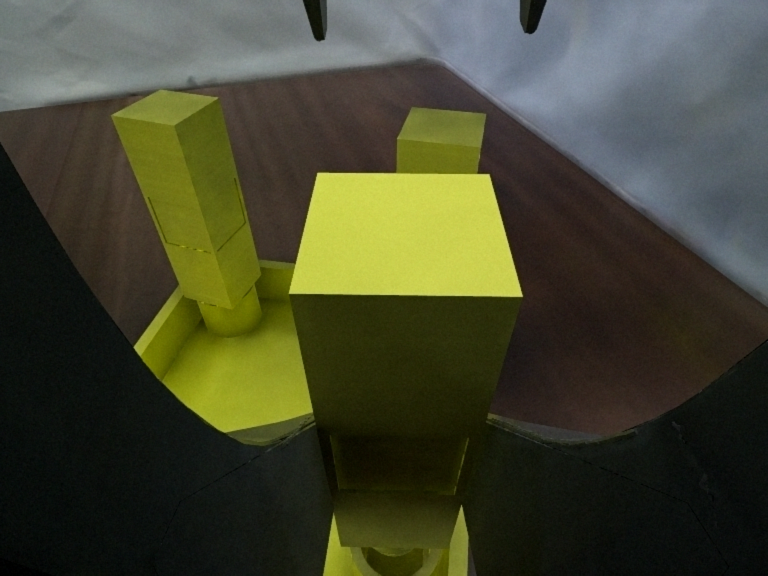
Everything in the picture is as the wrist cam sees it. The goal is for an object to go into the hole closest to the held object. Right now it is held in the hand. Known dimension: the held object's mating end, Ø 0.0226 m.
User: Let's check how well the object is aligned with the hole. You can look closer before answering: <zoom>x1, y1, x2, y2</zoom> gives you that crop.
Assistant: <zoom>260, 326, 510, 576</zoom>
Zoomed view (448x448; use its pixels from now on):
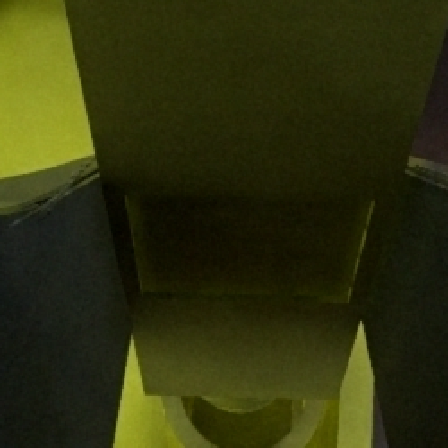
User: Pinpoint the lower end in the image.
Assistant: [240, 353]
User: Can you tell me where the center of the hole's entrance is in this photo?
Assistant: [243, 379]
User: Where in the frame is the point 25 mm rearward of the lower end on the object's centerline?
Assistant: [242, 299]
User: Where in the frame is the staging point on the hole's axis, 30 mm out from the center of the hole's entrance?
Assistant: [246, 315]
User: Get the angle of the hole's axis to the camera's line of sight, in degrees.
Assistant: 19
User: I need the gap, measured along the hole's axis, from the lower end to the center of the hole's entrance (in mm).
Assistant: 8.6
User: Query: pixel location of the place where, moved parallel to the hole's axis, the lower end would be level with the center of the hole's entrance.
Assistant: [239, 370]
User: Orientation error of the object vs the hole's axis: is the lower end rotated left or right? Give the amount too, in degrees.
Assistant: 0°
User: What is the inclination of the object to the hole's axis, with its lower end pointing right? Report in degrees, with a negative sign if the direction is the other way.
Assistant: 0
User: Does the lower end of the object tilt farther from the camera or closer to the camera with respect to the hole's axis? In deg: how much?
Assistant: 1° farther
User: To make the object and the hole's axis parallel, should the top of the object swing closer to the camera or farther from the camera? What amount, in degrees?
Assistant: 1° farther
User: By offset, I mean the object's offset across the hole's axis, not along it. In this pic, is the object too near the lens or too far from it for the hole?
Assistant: Too far
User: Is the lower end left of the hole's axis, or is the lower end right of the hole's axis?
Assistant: left
